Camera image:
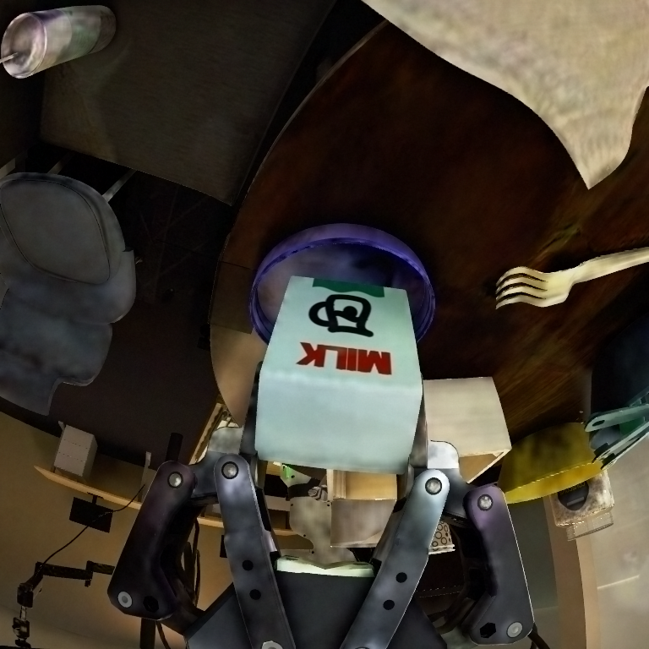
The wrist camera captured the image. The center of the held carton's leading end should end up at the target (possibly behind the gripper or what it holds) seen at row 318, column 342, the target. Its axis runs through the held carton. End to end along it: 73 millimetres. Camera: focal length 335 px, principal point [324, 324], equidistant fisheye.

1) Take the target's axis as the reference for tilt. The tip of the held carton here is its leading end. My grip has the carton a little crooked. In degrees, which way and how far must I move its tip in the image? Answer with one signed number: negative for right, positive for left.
4°

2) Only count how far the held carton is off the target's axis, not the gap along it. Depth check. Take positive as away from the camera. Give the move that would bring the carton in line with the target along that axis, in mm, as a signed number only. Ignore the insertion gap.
+5.1

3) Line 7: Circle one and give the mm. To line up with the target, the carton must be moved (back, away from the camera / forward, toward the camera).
Back, away from the camera, 5.1 mm

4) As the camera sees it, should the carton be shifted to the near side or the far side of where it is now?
the far side

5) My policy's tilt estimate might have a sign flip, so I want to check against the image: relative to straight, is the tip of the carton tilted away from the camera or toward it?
The tip is tilted away from the camera.

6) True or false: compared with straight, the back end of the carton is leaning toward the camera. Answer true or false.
true
